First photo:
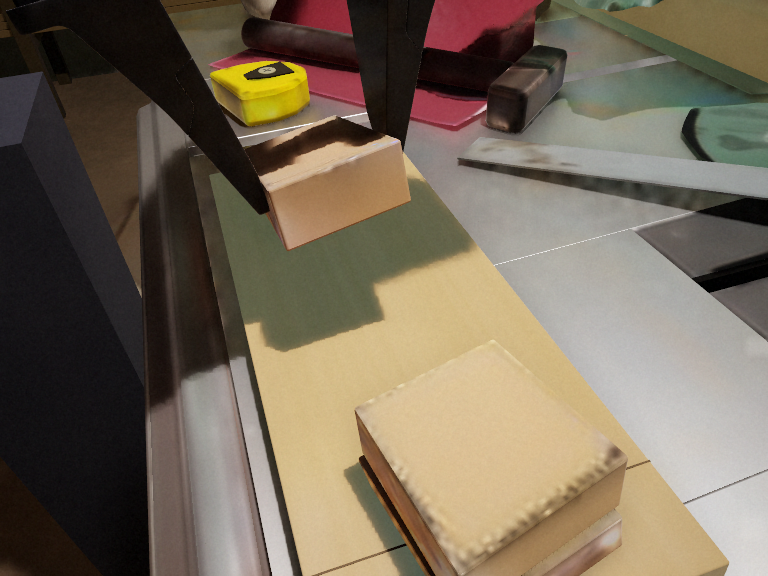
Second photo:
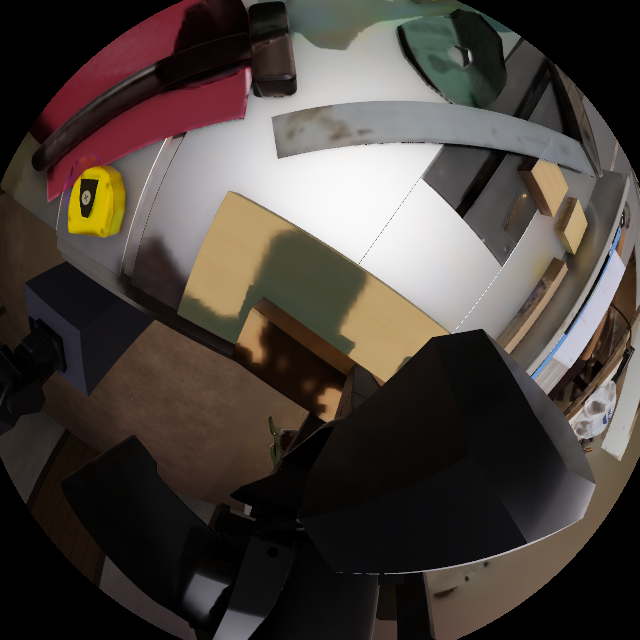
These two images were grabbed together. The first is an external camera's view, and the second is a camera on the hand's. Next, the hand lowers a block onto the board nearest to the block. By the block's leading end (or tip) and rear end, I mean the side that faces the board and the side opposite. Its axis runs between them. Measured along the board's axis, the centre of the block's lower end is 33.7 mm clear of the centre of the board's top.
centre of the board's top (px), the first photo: (377, 298)
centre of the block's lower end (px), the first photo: (321, 195)
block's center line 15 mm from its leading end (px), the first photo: (307, 156)
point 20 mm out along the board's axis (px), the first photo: (374, 255)
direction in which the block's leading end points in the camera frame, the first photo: [0.30, 0.86, 0.42]
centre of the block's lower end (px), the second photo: (311, 362)
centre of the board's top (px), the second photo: (345, 336)
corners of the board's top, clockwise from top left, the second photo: (227, 189), (472, 350), (406, 416), (176, 314)
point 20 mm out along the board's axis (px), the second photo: (349, 352)
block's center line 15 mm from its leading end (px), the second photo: (303, 376)
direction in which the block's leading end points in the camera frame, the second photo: [0.28, -0.42, 0.86]
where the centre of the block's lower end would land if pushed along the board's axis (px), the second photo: (310, 334)
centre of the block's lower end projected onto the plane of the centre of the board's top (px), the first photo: (331, 267)
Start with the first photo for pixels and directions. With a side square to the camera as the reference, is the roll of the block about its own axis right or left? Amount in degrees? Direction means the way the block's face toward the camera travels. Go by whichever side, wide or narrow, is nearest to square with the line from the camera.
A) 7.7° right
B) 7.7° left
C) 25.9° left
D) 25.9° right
A
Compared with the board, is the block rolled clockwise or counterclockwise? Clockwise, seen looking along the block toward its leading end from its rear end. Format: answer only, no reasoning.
counterclockwise
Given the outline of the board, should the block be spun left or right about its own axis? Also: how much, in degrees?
left, 2.4°
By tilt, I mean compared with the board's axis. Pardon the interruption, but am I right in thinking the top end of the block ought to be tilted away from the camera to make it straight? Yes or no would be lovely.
No
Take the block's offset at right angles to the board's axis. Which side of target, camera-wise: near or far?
Far.
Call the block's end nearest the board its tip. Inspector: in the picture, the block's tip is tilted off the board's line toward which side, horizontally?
Right
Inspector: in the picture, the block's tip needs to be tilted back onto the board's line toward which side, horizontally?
Left
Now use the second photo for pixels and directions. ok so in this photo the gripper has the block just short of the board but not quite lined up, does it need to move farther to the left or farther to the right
farther to the right
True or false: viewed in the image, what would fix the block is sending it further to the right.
True
